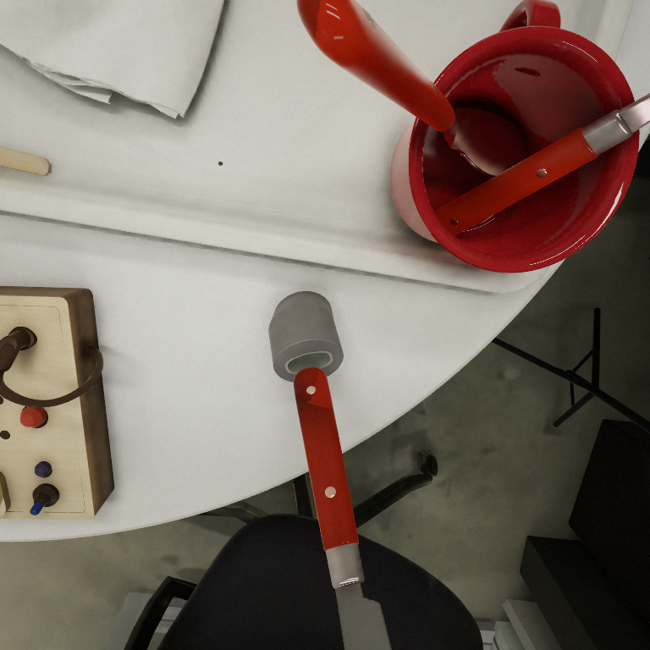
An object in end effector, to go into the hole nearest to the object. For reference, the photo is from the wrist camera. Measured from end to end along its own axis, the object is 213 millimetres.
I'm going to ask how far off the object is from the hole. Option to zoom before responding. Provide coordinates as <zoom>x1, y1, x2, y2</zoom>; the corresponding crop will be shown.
<zoom>180, 320, 360, 500</zoom>
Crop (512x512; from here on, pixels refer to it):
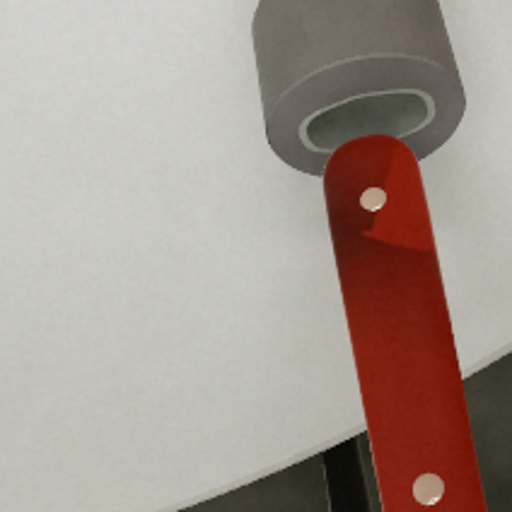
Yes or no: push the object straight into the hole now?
Yes. It's lined up and straight, so push it straight in.
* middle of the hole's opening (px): [367, 121]
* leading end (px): [364, 140]
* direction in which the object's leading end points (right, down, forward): [-0.18, -0.73, 0.65]
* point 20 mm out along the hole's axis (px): [386, 210]
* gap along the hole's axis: 0.4 cm
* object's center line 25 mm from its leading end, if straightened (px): [388, 256]
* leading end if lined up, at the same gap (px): [371, 139]
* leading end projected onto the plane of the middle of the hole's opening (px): [360, 121]
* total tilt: 1 degree
